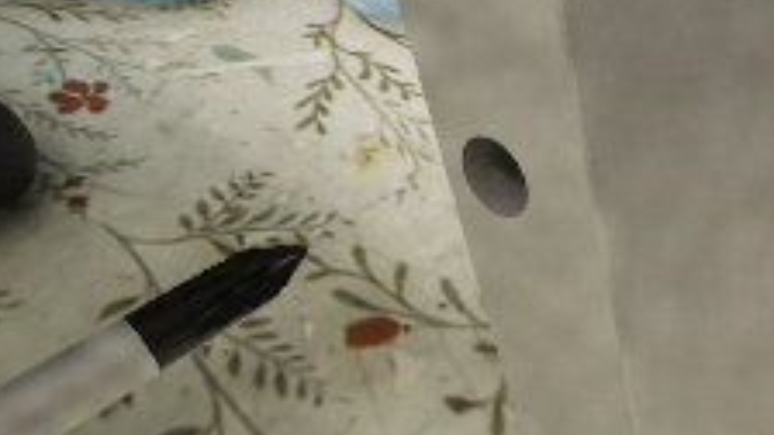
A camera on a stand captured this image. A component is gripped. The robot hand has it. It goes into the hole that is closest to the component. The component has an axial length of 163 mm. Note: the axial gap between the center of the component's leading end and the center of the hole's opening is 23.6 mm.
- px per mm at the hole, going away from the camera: 4.9
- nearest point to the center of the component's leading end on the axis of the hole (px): (321, 290)
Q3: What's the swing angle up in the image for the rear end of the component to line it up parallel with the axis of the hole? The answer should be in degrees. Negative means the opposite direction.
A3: 0.0
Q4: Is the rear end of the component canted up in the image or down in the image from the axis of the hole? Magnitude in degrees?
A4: 0.0 deg
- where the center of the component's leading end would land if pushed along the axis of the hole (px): (484, 140)
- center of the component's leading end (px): (304, 248)
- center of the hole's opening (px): (494, 177)
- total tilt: 0.6 deg
